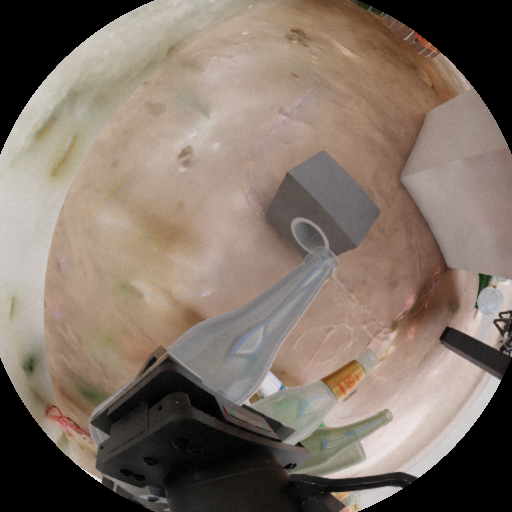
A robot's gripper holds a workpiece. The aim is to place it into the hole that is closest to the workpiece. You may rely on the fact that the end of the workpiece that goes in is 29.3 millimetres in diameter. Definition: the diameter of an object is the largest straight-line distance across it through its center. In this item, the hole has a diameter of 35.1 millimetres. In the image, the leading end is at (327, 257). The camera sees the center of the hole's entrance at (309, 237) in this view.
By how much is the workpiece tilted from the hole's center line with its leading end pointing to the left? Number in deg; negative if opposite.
0
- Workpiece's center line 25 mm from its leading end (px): (310, 275)
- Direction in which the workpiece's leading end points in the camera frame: [0.72, -0.63, 0.29]
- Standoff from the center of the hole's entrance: 0.1 mm
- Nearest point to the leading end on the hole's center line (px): (309, 237)
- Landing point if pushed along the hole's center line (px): (327, 257)
